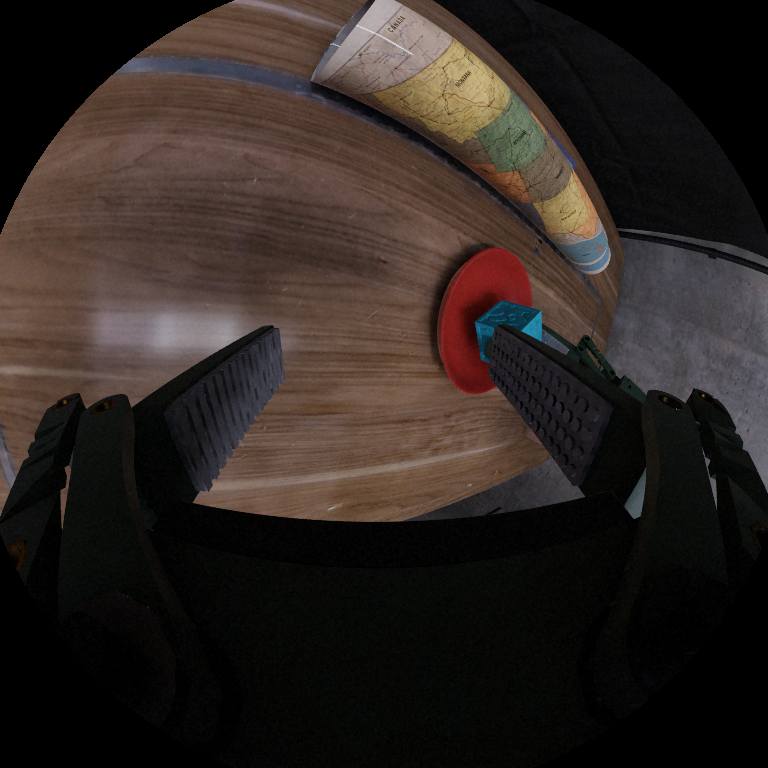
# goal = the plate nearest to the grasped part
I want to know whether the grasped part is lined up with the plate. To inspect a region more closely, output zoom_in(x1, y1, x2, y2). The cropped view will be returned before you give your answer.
zoom_in(330, 220, 600, 490)
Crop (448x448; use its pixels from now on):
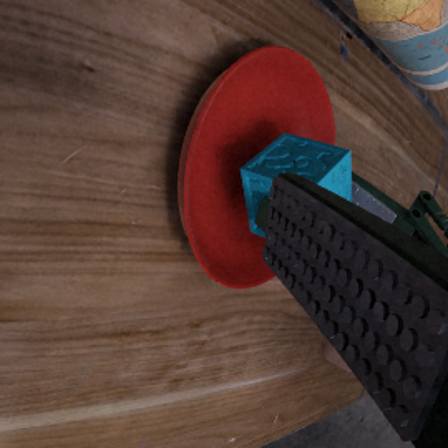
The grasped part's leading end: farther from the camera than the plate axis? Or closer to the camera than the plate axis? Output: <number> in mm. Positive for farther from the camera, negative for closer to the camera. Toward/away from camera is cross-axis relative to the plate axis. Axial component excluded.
-11.7
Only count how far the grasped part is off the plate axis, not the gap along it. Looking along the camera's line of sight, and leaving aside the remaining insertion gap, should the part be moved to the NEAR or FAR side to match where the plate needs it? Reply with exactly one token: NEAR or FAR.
FAR
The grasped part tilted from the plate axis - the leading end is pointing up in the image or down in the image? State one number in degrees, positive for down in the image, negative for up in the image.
-1
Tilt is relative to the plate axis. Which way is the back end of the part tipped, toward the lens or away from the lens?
Away from the lens
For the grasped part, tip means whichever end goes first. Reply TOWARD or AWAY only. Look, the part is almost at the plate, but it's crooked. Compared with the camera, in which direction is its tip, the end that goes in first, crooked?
TOWARD
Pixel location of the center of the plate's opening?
(275, 172)
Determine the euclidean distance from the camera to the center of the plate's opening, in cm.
33.2 cm
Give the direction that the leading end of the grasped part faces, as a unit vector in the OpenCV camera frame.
[-0.57, -0.37, 0.73]
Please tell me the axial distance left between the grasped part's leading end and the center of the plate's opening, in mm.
4.3
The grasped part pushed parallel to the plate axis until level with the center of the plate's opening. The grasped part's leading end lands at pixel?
(263, 180)
